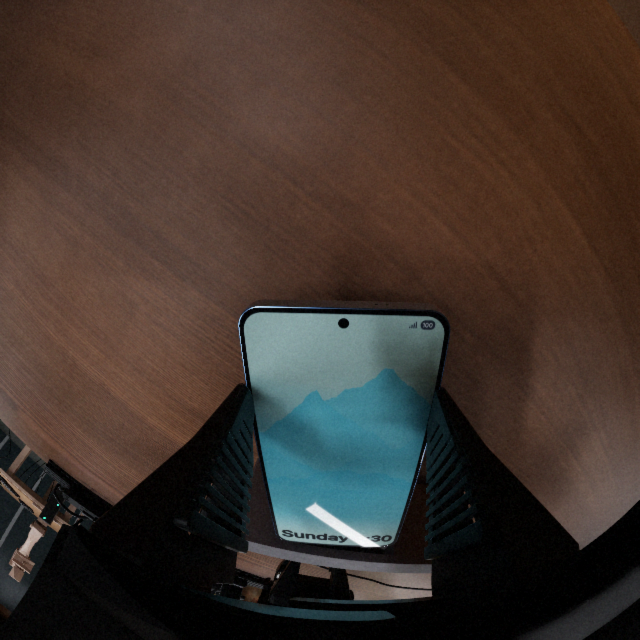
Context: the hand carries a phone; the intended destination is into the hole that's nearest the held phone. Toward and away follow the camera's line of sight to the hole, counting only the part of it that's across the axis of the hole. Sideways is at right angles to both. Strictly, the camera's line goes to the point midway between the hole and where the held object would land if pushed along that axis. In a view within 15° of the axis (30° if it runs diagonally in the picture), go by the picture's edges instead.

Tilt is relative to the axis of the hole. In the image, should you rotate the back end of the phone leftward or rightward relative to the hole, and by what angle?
Rightward, 12°
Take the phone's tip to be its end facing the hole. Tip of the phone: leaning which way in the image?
Right
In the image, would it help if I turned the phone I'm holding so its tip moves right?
No
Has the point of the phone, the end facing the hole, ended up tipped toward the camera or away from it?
Toward the camera
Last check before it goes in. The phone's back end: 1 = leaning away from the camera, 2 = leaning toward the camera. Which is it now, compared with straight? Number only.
1
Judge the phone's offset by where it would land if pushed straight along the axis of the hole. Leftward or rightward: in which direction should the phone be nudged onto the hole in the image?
Rightward
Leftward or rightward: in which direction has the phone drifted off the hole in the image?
Leftward
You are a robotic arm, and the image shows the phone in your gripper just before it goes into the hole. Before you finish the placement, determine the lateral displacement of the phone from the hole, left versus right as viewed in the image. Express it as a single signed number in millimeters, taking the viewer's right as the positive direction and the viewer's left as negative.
-1.1 mm
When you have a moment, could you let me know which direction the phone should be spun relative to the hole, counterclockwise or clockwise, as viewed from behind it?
Clockwise
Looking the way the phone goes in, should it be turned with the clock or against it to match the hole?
With it
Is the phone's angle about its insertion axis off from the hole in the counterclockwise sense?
Yes.
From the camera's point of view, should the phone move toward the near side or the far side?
Toward the far side.
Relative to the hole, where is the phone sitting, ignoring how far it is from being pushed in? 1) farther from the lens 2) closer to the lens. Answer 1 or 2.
2
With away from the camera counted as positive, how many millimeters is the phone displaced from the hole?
-3.0 mm
